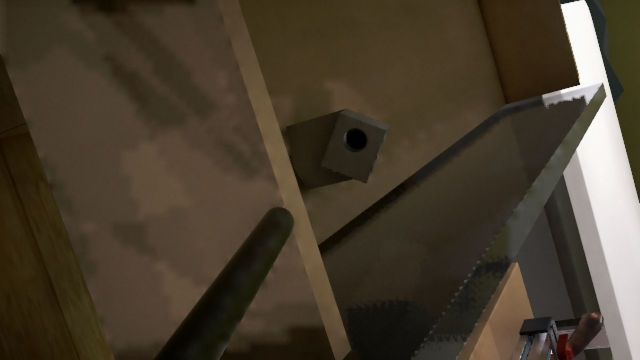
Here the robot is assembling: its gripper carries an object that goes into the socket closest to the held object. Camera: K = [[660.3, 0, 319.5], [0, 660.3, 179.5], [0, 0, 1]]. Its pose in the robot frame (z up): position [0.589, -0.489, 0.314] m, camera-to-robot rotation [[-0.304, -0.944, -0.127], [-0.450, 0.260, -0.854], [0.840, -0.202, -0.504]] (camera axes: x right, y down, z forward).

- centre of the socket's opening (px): (355, 140)
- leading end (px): (278, 222)
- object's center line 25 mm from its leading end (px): (262, 247)
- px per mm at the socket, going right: 1.7
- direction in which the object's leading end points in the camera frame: [0.12, -0.21, 0.97]
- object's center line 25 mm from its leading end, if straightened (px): (257, 245)
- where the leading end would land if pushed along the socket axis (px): (351, 144)
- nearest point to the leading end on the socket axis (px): (284, 214)

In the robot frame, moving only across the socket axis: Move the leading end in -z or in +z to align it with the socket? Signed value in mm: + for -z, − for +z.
-2

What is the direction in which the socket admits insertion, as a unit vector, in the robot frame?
[0.00, -0.95, -0.30]

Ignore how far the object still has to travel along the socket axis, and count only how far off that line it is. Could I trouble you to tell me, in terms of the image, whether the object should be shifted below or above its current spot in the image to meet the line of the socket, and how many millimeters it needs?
Above, 3 mm

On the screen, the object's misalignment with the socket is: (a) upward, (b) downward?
(b) downward

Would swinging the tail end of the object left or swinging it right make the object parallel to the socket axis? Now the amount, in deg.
3 degrees left

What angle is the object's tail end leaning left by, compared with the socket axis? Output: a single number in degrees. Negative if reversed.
-3

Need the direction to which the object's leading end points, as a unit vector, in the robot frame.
[0.03, -0.94, -0.34]

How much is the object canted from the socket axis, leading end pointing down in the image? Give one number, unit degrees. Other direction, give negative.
-1
